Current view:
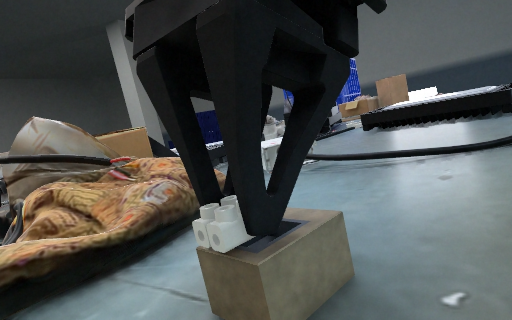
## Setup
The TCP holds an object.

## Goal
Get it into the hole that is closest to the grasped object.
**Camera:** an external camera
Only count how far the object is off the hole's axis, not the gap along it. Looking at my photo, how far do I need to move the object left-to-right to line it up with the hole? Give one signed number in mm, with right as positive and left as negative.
+11 mm
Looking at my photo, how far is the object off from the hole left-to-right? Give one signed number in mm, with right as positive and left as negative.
-11 mm
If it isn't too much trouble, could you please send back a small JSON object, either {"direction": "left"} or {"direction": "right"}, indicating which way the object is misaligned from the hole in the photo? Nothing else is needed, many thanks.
{"direction": "left"}
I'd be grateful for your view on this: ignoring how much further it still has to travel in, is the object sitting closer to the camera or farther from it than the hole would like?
closer
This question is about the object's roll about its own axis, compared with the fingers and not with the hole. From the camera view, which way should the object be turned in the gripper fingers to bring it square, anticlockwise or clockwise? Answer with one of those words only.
anticlockwise
